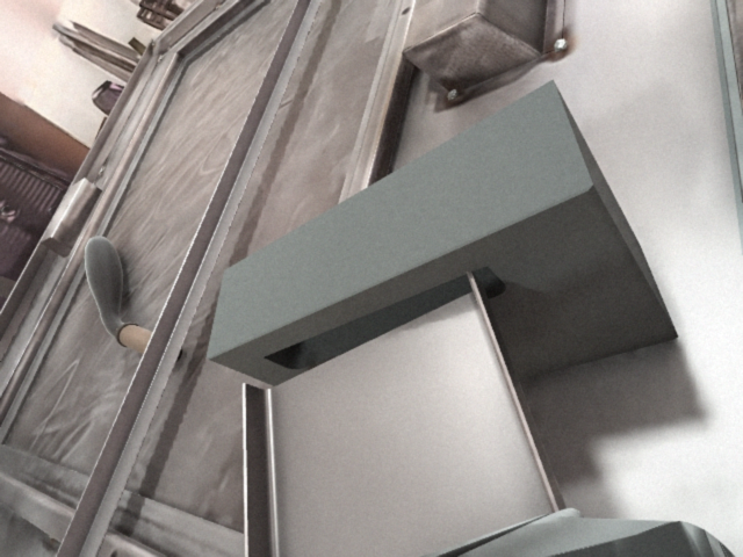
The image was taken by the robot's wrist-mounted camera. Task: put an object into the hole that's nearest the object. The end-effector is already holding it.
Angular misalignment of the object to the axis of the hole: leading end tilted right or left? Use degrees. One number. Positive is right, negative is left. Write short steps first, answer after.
Leading end at (354, 339)
50 mm back along its center line: (387, 533)
If it were straight, that would be at (351, 537)
The difference has a component of 36.2 px right
At about 4.45 px/mm, that's 36.2 / 4.45 = 8.1 mm
Its tail end leans asin(8.1 / 50) = 9° that way, so its leading end points left
So: -9

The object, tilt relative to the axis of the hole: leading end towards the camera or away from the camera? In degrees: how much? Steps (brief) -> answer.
If it were straight, the object would be seen about 62° from end-on
It's seen about 61° from end-on
Its tail end leans 62 - 61 = 1° towards the camera, so its leading end points away from the camera
So: away, 1 deg

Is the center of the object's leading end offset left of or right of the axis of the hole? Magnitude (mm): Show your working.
Leading end at (354, 339), hole at (373, 327)
Gap along the axis ≈ 5.9 mm
Pushed straight in, it lands at (354, 321)
Its miss has a component of 18.4 px left
Scale that way ≈ 3.39 px/mm
Offset = 18.4 / 3.39 = 5.4 mm
So: left, 5.4 mm

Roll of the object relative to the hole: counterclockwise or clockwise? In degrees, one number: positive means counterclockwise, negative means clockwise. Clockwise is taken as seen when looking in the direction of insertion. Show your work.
Across its leading end, its midline runs from (254, 388) to (478, 278)
Matched to the hole, that would run from (261, 391) to (473, 273)
So it's rolled about 4° clockwise
So: -4

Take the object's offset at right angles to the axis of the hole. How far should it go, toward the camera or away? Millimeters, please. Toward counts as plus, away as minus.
-3.7 mm

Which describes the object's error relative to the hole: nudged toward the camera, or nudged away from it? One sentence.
It's nudged toward the camera.

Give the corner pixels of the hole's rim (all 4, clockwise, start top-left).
(262, 357), (486, 265), (511, 290), (293, 371)

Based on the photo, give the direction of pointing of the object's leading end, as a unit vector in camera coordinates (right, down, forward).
[-0.17, -0.80, 0.58]

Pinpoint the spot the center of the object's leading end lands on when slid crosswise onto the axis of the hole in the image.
(373, 345)
